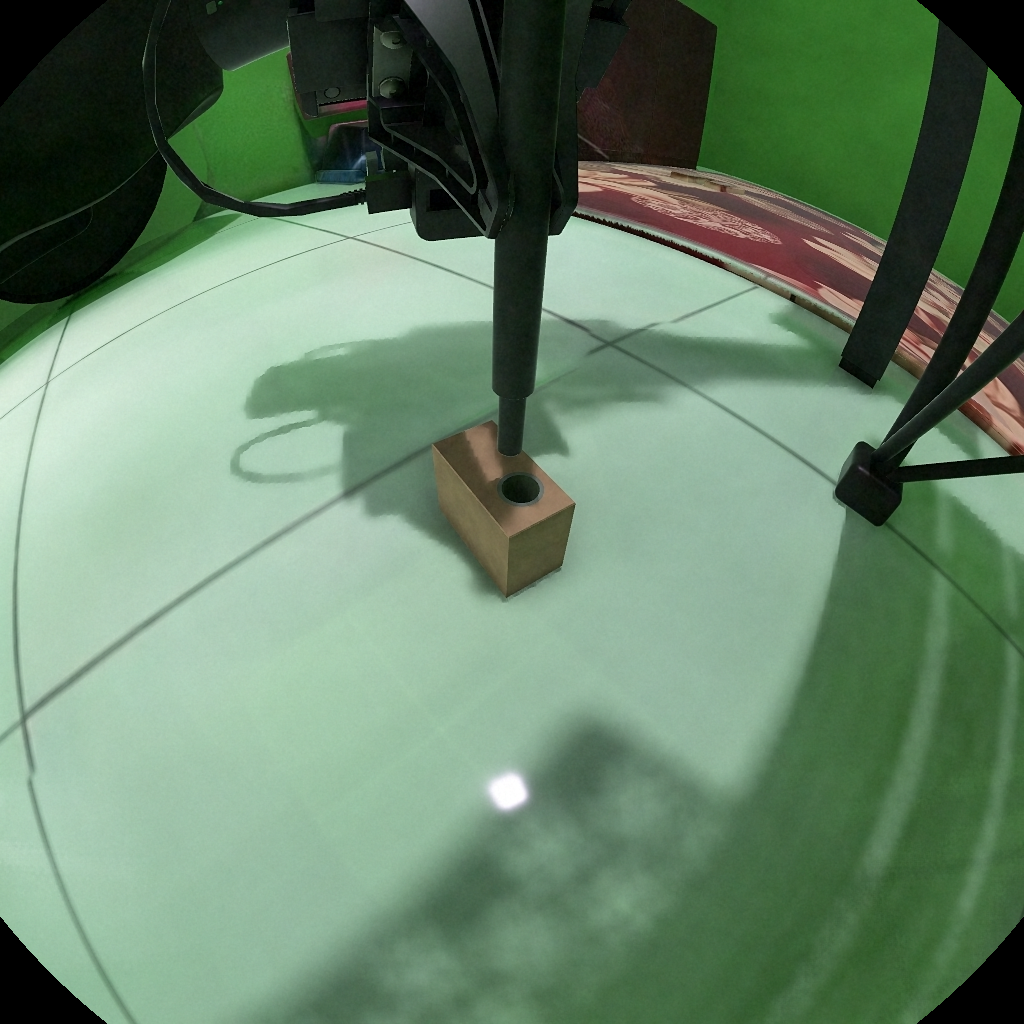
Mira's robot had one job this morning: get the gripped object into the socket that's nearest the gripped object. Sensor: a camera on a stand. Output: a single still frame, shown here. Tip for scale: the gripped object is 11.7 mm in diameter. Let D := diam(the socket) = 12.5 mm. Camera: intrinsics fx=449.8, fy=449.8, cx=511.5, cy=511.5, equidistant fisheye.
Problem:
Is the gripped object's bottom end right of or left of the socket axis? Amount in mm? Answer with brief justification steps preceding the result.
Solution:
Leading end at [509, 449], socket at [520, 488]
Gap along the axis ≈ 15.6 mm
Pushed straight in, it lands at [508, 484]
Its miss has a component of 12.4 px left
Scale that way ≈ 3.04 px/mm
Offset = 12.4 / 3.04 = 4.1 mm
So: 4.1 mm left
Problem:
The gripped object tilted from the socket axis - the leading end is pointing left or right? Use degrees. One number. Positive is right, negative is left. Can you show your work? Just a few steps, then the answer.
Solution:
Leading end at [509, 449]
50 mm back along its center line: [518, 296]
If it were straight, that would be at [516, 295]
The difference has a component of 2.0 px right
At about 4.23 px/mm, that's 2.0 / 4.23 = 0.5 mm
Its rear end leans asin(0.5 / 50) = 1° that way, so its leading end points left
So: -1
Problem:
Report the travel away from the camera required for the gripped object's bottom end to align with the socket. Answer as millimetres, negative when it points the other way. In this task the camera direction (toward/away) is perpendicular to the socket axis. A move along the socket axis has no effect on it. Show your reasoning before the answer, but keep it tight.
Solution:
Leading end at [509, 449], socket at [520, 488]
Gap along the axis ≈ 15.6 mm
Pushed straight in, it lands at [508, 484]
Its miss has a component of 3.5 px away from the camera
Scale that way ≈ 2.21 px/mm
Offset = 3.5 / 2.21 = 1.6 mm
So: -1.6
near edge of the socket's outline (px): [520, 503]
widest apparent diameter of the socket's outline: 38 px
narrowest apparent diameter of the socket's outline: 28 px
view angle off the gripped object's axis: 48°
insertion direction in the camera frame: [-0.03, 0.64, 0.77]
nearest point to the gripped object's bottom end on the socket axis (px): [523, 453]
